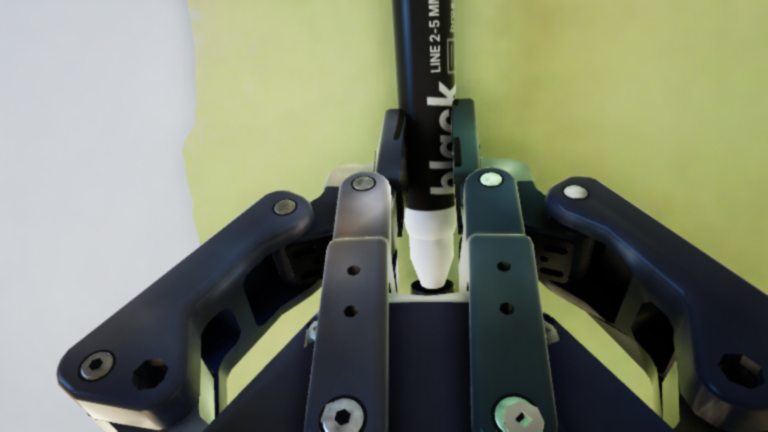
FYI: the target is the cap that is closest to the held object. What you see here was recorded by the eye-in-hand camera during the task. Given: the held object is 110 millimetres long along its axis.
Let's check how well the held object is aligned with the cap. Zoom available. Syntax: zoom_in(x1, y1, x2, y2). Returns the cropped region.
zoom_in(330, 150, 520, 340)
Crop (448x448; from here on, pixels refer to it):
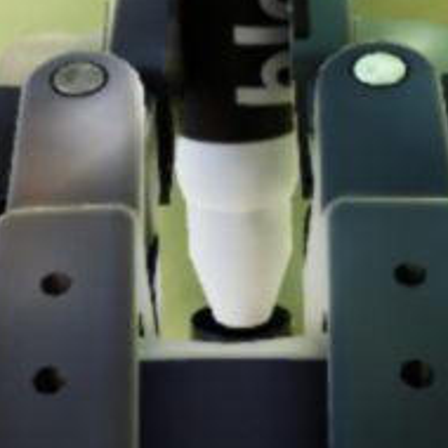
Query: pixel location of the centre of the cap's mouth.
(240, 319)
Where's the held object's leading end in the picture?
(242, 315)
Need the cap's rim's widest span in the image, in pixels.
100
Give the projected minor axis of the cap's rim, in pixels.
36
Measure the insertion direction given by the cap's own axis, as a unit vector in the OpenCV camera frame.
[0.07, 0.97, 0.21]
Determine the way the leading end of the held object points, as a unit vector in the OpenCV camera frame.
[0.06, 0.95, 0.30]
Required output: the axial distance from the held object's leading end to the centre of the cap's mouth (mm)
1.3
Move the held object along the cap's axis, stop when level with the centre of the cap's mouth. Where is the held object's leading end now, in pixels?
(242, 323)
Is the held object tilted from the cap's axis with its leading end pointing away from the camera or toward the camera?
Away
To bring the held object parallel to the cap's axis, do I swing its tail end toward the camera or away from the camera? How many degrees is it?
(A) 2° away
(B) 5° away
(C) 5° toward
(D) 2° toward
B
